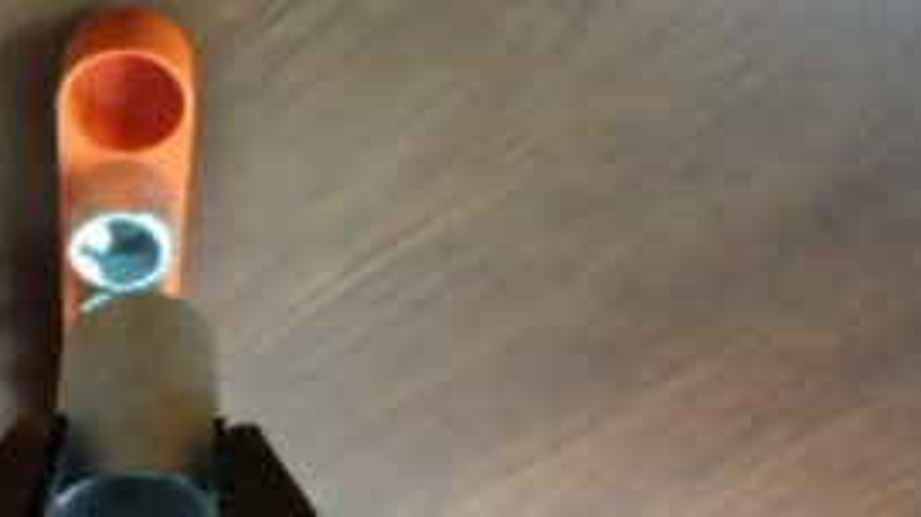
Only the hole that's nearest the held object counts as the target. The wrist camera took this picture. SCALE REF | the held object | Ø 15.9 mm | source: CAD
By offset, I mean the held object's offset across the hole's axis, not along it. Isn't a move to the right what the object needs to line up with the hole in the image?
No
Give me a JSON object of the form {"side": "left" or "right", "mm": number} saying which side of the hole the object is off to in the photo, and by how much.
{"side": "right", "mm": 3}
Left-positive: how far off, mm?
-3 mm
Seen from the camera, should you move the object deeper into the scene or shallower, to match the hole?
Shallower
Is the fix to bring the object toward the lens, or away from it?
Toward the lens, 2 mm.
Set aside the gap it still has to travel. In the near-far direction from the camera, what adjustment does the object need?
Move it nearer the camera.
